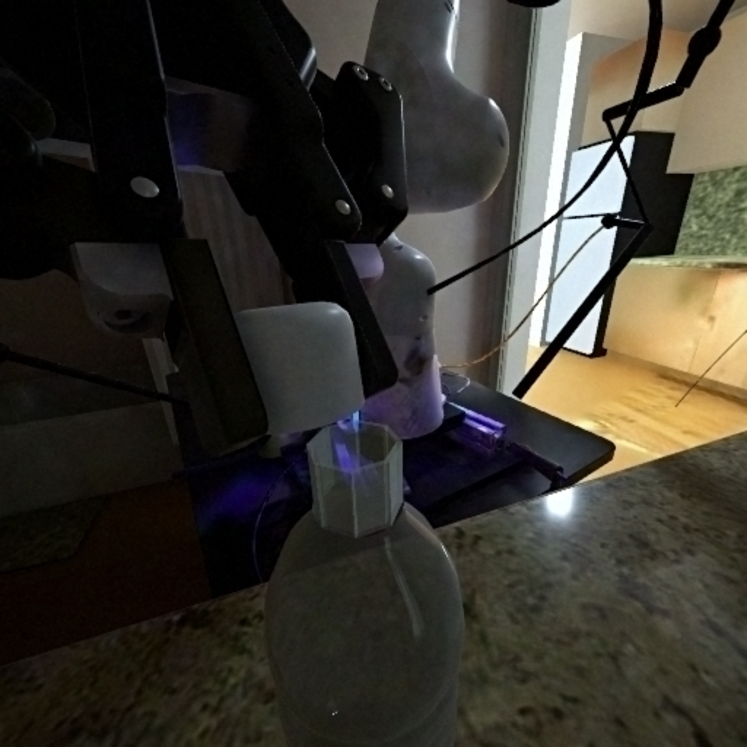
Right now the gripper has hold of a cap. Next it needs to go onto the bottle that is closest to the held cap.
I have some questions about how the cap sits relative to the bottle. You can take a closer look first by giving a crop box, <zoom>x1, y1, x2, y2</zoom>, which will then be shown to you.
<zoom>140, 210, 460, 530</zoom>
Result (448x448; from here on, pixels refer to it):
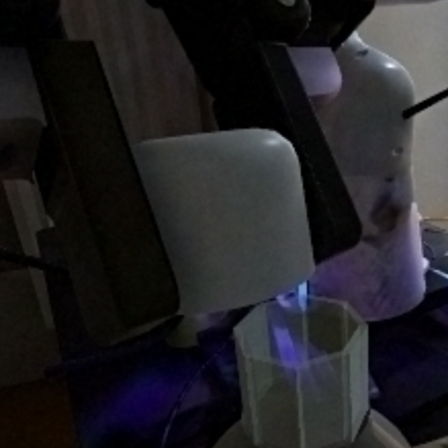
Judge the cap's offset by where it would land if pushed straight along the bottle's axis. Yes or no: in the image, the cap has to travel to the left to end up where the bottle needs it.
No
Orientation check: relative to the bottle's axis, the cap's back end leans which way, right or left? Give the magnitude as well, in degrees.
3° left
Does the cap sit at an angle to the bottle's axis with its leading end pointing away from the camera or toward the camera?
toward
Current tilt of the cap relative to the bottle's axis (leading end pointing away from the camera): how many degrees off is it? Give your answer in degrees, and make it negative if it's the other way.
-10
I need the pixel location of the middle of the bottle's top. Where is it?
(300, 326)
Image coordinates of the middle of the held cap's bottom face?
(226, 281)
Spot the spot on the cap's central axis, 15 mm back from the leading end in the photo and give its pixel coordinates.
(211, 189)
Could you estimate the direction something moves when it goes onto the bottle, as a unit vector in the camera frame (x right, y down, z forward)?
[0.04, 0.93, 0.36]
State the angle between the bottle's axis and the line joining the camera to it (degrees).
58
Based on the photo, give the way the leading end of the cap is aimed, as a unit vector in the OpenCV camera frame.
[0.12, 0.97, 0.20]
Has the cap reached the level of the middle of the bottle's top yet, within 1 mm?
no
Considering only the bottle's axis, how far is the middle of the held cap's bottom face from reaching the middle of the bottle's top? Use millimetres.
10.5 mm
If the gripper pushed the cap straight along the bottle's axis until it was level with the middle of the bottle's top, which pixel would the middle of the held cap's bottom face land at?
(234, 336)
